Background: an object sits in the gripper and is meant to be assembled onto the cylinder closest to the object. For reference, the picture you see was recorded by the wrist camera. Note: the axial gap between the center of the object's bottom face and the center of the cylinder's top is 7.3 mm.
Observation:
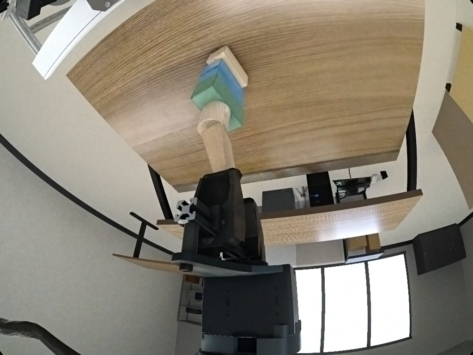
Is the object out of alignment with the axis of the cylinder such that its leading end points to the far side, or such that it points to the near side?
far side

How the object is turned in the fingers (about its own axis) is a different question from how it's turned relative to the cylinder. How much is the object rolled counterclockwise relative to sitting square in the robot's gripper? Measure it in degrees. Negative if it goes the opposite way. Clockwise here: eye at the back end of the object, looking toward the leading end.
-3

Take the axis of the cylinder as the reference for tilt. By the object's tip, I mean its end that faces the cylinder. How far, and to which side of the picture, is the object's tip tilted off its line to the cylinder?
15° to the left

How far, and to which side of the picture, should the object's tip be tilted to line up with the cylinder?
15° to the right
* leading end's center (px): [216, 136]
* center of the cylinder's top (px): [211, 130]
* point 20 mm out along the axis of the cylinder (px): [208, 145]
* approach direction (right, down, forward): [0.08, -0.82, 0.56]
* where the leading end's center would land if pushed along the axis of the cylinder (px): [218, 131]
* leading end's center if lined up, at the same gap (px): [210, 136]
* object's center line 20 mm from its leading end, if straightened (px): [213, 152]
